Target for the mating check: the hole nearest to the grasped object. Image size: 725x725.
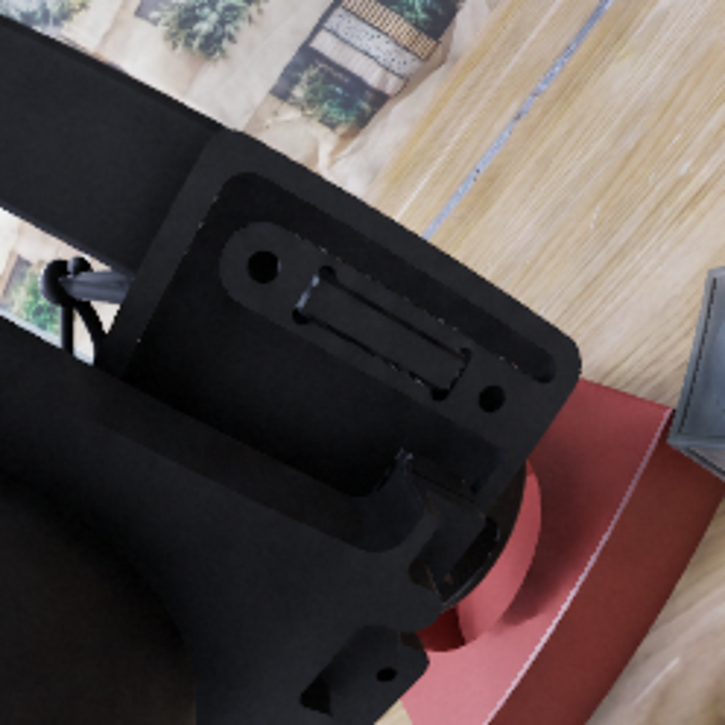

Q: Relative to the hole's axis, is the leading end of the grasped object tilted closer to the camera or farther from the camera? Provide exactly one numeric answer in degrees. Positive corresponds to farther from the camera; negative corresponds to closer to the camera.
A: 4
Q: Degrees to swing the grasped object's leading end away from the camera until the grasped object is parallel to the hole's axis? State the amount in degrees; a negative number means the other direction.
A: -4
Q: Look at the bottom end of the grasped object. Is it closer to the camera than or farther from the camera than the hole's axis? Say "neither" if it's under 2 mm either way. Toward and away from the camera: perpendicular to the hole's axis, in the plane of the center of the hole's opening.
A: closer
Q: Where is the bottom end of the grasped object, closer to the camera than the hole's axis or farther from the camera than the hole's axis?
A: closer
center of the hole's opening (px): (460, 544)
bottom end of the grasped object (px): (440, 503)
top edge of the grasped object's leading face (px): (483, 395)
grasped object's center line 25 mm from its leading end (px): (380, 478)
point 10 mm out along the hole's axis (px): (440, 536)
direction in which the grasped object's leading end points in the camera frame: [0.85, 0.43, 0.30]
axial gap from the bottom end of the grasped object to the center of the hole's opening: 29.7 mm
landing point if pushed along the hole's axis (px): (505, 530)
